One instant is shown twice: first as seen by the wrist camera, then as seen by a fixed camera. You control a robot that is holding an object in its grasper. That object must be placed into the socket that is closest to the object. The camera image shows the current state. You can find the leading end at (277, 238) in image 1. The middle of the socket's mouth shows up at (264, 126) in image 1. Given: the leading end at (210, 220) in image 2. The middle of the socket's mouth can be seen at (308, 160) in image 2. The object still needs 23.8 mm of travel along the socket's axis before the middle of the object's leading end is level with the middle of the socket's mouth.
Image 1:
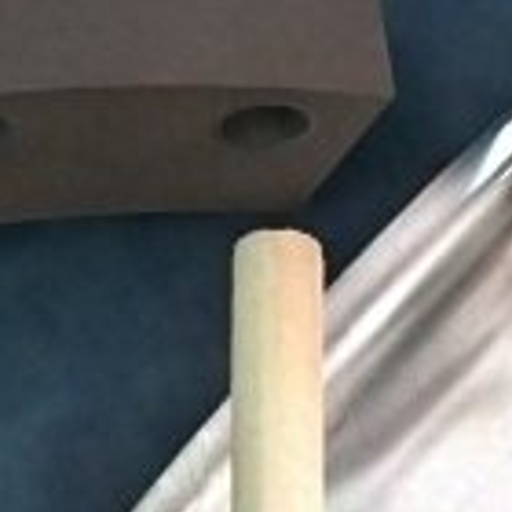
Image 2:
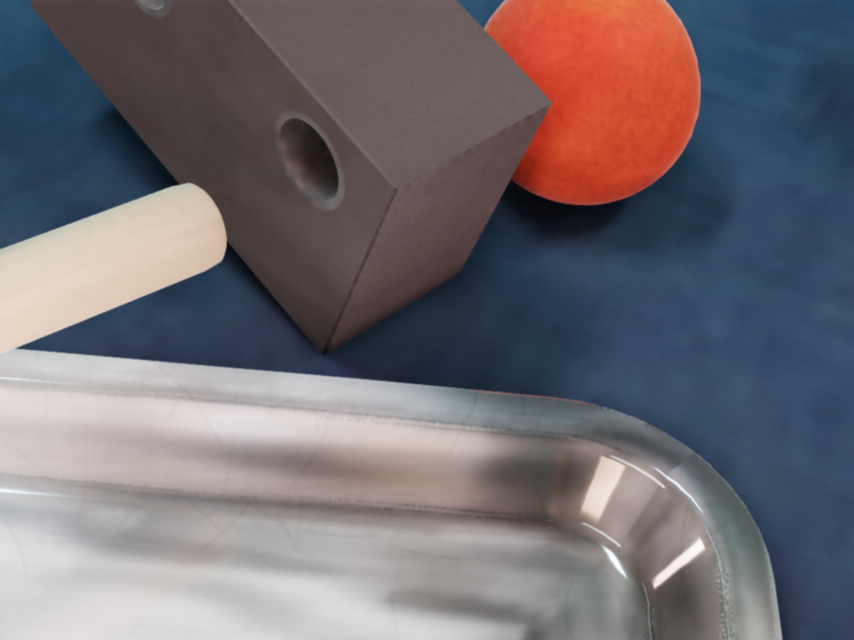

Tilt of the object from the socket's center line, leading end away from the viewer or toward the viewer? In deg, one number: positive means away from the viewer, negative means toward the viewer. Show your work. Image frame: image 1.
If it were straight, the object would be seen about 71° from end-on
It's seen about 68° from end-on
Its rear end leans 71 - 68 = 3° toward the viewer, so its leading end points away from the viewer
So: 3
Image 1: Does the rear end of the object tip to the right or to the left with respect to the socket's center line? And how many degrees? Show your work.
Leading end at (277, 238)
50 mm back along its center line: (276, 496)
If it were straight, that would be at (301, 496)
The difference has a component of 24.0 px to the left
At about 5.5 px/mm, that's 24.0 / 5.5 = 4.4 mm
Its rear end leans asin(4.4 / 50) = 5° that way, so its leading end points to the right
So: 5° left
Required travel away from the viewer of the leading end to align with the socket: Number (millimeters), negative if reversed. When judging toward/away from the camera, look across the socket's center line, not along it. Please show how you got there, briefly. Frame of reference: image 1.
Image 1: leading end at (277, 238), socket at (264, 126)
Image 2: leading end at (210, 220), socket at (308, 160)
Let g be the gap along the axis, d the offset away from image 1's camera, and s the offset to the right in image 1
s ≈ 0.2 mm
In image 1 it looks 22.1 mm out along the axis: 0.89 g + 0.46 d = 22.1
In image 2 it looks 1.4 mm across the axis (down is positive): 0.67 d + 0.74 s = 1.4
Solving: g = 23.9 mm, d = 1.9 mm
So: -1.9
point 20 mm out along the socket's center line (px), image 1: (274, 216)
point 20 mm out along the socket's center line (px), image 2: (226, 203)
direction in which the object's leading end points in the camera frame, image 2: [0.78, -0.36, 0.52]
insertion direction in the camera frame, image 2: [0.72, -0.45, 0.52]
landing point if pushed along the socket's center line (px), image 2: (309, 168)
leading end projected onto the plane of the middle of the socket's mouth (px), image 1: (266, 130)
